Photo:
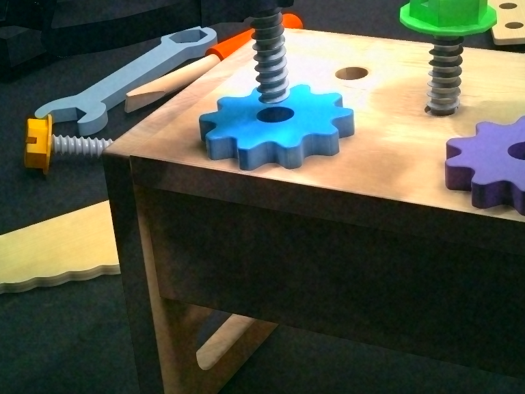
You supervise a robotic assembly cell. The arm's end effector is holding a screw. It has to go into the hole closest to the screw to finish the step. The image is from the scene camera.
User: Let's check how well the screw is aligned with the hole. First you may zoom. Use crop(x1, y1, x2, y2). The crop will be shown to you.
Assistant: crop(190, 0, 360, 170)
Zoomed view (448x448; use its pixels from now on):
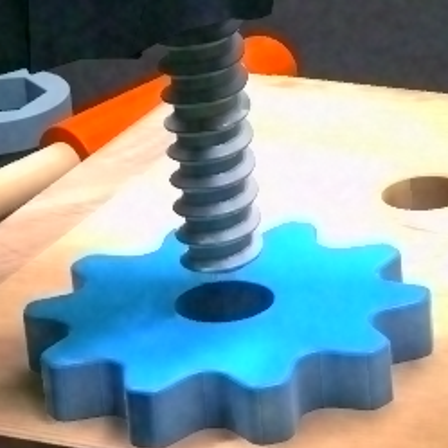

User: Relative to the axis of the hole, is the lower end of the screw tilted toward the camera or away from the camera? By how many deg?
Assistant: away, 4°

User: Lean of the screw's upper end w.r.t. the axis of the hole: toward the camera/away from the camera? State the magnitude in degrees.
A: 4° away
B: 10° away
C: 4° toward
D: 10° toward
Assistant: C
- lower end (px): (221, 261)
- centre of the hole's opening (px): (224, 300)
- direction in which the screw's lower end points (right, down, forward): [0.09, 0.85, 0.52]
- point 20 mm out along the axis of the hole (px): (211, 161)
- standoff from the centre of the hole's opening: 6 mm
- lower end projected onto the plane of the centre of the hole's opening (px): (224, 300)
